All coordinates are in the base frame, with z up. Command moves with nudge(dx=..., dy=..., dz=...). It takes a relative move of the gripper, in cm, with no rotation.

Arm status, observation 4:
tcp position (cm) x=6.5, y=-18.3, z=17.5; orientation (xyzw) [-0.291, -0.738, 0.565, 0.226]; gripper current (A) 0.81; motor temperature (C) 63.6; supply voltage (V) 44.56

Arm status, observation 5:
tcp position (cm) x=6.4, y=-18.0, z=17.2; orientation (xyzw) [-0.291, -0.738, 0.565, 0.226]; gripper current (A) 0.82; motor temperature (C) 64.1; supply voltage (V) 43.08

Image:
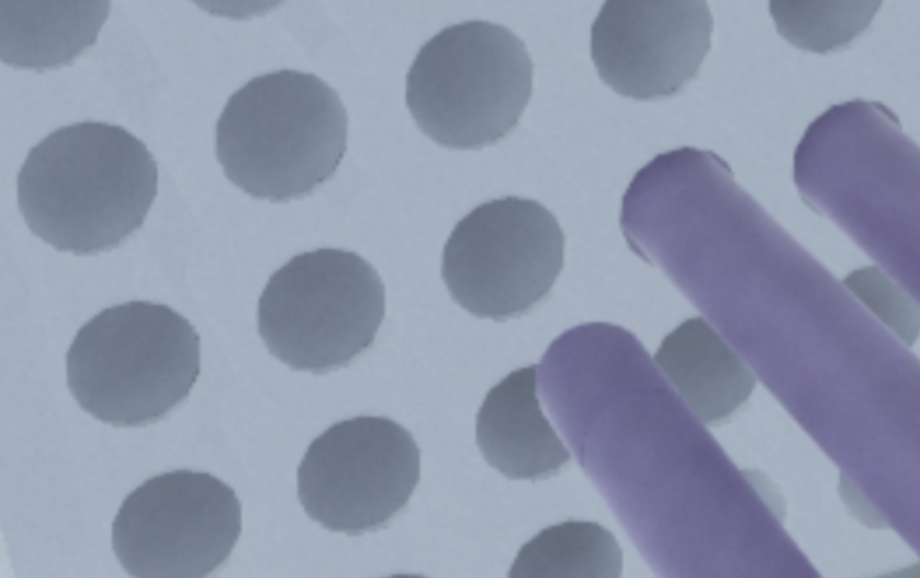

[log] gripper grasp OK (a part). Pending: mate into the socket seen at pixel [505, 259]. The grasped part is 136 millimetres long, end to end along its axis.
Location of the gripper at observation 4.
x=6.5, y=-18.3, z=17.5
